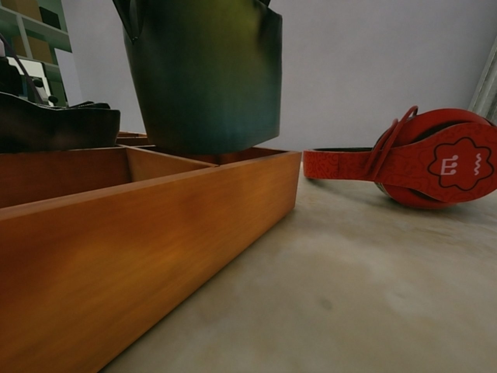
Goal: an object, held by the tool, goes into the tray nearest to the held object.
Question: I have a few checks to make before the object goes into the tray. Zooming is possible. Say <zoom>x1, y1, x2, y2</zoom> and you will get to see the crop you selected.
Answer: <zoom>80, 0, 390, 310</zoom>
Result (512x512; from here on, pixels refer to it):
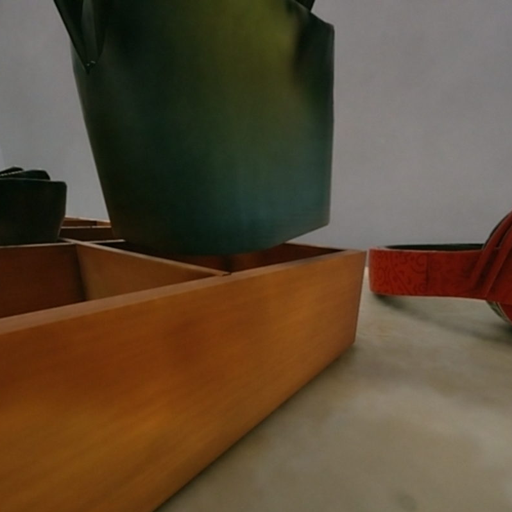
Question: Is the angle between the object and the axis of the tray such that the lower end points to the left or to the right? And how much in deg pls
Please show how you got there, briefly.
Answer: Lower end at [226, 226]
50 mm back along its center line: [212, 85]
If it were straight, that would be at [225, 91]
The difference has a component of 12.5 px to the left
At about 2.74 px/mm, that's 12.5 / 2.74 = 4.6 mm
Its top leans asin(4.6 / 50) = 5° that way, so its lower end points to the right
Answer: 5 deg right
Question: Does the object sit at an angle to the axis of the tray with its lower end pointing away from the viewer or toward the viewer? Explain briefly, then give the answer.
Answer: If it were straight, the object would be seen about 87° from end-on
It's seen about 79° from end-on
Its top leans 87 - 79 = 8° toward the viewer, so its lower end points away from the viewer
Answer: Away
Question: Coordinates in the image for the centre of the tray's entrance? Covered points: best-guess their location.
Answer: [225, 247]
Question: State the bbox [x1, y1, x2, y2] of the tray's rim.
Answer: [84, 235, 348, 274]
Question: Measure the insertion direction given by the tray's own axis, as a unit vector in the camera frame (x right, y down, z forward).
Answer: [-0.05, 0.95, 0.31]
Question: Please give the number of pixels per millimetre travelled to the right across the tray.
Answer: 2.3
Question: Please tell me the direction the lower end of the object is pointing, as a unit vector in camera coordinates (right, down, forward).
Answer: [0.02, 0.89, 0.45]
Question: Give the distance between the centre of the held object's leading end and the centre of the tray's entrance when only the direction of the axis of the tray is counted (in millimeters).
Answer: 9.0
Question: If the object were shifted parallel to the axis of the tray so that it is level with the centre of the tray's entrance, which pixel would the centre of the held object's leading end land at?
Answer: [226, 246]
